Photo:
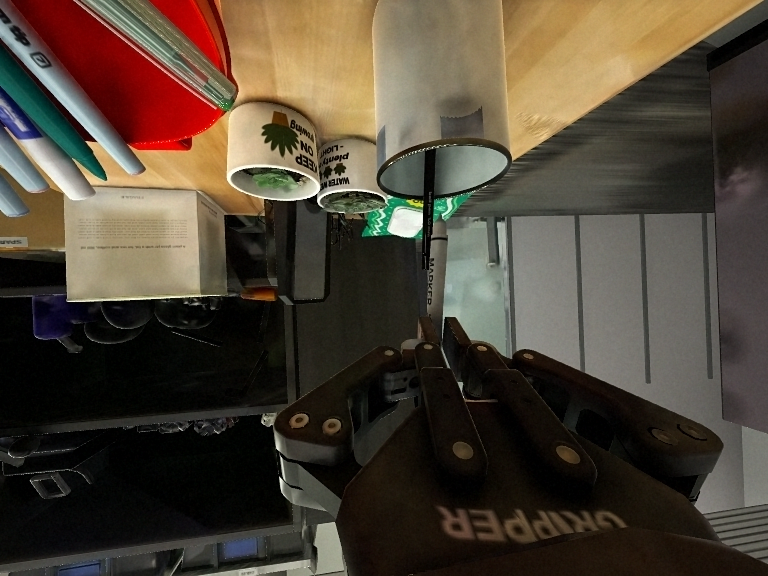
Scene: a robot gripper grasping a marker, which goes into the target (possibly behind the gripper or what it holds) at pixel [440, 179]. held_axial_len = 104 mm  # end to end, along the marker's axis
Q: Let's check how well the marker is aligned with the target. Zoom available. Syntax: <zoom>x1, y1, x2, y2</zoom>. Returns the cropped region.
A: <zoom>340, 70, 550, 280</zoom>
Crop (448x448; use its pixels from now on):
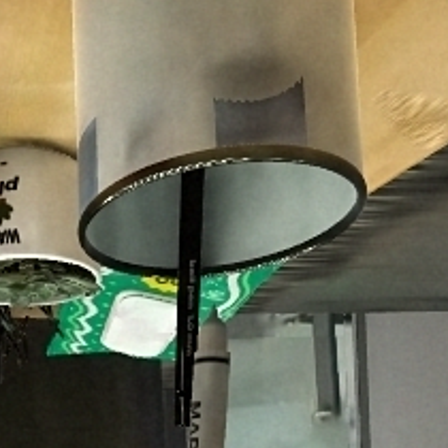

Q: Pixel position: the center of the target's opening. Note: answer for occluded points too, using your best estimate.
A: (215, 232)

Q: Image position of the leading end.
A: (214, 304)

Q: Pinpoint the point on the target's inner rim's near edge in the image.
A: (212, 164)

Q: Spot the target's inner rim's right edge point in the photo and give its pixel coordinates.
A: (356, 213)

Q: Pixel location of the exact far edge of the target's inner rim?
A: (216, 275)

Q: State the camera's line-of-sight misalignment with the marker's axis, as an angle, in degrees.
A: 73 degrees

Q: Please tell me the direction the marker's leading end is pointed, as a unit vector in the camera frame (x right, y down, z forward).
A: [0.05, -1.00, 0.02]

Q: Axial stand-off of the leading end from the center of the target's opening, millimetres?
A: 15 mm

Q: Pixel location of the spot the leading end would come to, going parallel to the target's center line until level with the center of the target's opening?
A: (211, 255)

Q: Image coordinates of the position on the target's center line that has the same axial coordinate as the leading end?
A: (217, 286)

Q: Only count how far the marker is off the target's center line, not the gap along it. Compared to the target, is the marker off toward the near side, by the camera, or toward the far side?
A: Toward the far side, 17 mm.

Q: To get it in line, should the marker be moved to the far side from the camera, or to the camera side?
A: To the camera side, 17 mm.

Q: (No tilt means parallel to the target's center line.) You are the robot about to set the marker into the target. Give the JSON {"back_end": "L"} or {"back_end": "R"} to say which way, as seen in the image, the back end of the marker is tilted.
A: {"back_end": "L"}

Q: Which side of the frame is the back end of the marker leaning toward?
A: Left

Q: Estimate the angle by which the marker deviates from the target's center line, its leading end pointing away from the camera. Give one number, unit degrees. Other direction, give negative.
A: 2
